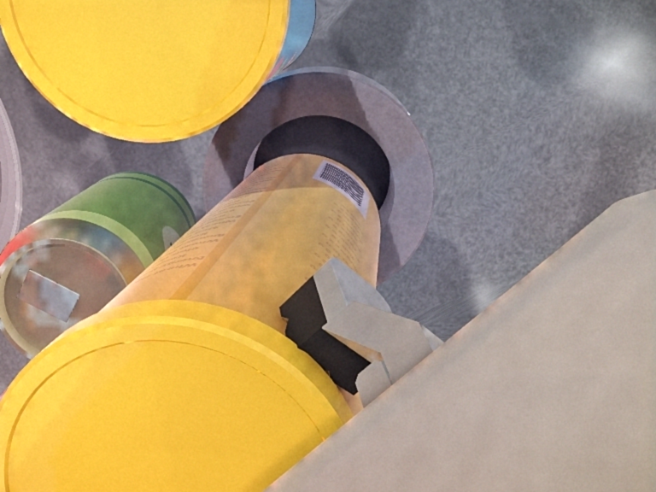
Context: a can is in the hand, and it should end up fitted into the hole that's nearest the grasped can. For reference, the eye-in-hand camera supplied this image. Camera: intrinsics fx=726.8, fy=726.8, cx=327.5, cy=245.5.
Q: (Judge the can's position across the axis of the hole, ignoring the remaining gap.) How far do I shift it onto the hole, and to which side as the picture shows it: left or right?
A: 5.3 mm to the right
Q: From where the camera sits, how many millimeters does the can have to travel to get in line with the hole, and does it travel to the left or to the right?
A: 5.3 mm, to the right
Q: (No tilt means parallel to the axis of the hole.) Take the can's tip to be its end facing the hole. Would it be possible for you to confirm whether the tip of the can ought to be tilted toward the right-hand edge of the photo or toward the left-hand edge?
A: It ought to be tilted toward the left-hand edge.
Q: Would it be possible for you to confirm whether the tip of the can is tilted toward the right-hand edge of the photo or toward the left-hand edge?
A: It is tilted toward the right-hand edge.
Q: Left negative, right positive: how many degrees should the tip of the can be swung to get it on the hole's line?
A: -4°
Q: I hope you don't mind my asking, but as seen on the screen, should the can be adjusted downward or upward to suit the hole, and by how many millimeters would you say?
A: Upward, 11.1 mm
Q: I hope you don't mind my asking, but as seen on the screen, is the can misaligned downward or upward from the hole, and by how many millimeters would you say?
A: Downward, 11.1 mm
